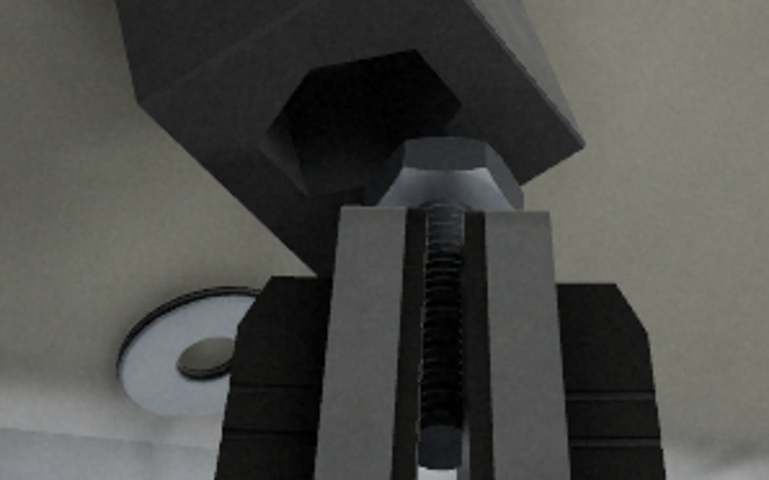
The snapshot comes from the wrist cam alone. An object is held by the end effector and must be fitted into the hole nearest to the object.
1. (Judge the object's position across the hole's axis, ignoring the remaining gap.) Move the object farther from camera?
No
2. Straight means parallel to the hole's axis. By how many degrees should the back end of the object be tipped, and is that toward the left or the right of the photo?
15°, toward the right.
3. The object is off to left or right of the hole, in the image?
Right
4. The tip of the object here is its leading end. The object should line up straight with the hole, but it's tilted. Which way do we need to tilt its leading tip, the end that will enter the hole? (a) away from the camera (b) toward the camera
b
